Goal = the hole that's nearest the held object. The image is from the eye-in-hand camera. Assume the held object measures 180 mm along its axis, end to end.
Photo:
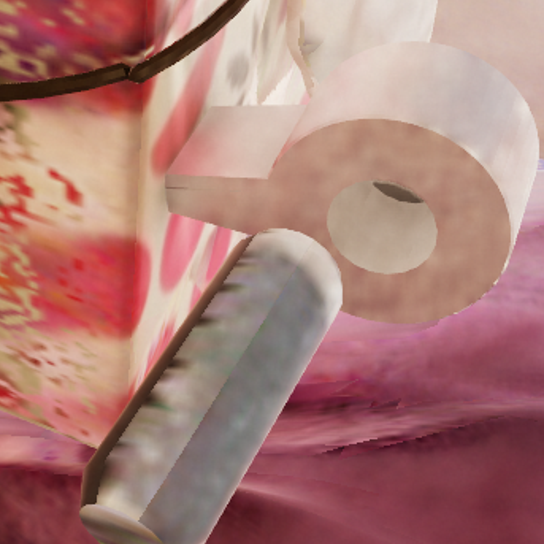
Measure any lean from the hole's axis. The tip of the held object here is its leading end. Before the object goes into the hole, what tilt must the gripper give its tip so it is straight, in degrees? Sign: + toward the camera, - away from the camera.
-9°
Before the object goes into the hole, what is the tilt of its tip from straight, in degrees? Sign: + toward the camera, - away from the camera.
+9°
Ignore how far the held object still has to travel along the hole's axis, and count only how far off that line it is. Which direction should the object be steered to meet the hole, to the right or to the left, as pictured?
It should be steered to the right.
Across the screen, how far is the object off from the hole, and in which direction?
11.8 mm to the left
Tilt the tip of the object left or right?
Left
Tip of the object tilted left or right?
Right
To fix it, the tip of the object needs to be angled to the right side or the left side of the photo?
It needs to be angled to the left side.
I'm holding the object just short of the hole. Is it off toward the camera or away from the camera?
It's off toward the camera.
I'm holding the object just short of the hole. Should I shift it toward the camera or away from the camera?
I should shift it away from the camera.
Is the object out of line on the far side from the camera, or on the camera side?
On the camera side, 11.8 mm.
